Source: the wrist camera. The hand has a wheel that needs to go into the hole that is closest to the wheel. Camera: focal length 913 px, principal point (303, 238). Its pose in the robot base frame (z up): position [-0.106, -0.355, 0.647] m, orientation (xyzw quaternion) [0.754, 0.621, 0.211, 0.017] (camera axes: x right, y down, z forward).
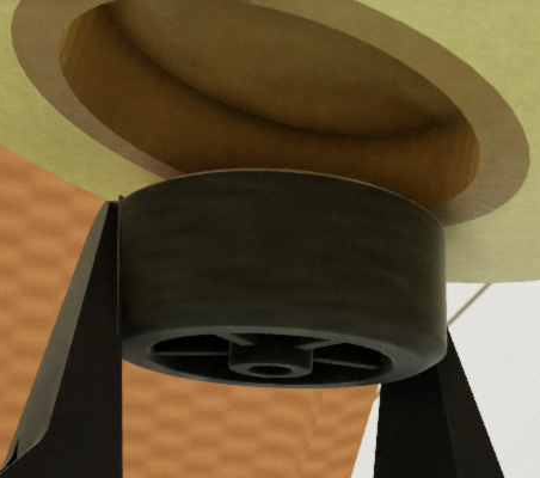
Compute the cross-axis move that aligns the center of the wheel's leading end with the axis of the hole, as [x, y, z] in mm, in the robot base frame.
[-11.8, -4.1, 13.2]

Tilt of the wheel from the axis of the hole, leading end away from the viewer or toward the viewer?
Away

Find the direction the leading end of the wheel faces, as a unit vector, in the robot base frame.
[-0.76, 0.33, -0.56]

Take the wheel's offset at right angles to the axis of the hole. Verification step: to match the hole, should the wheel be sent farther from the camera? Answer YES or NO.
NO

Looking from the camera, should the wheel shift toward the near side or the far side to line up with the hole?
Near side

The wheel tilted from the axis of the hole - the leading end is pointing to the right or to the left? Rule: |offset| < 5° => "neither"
Left

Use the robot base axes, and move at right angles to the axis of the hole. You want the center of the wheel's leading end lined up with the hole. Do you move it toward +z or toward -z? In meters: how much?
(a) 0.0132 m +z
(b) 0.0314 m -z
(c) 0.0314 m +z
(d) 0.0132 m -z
a
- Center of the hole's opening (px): (267, 125)
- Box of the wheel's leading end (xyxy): [125, 155, 431, 264]
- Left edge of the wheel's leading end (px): (124, 204)
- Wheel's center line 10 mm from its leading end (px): (274, 296)
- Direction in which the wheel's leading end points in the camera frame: [0.04, -0.94, 0.33]
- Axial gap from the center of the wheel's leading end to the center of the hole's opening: 0.0035 m
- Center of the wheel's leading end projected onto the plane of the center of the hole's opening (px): (285, 193)
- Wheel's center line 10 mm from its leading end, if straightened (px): (257, 294)
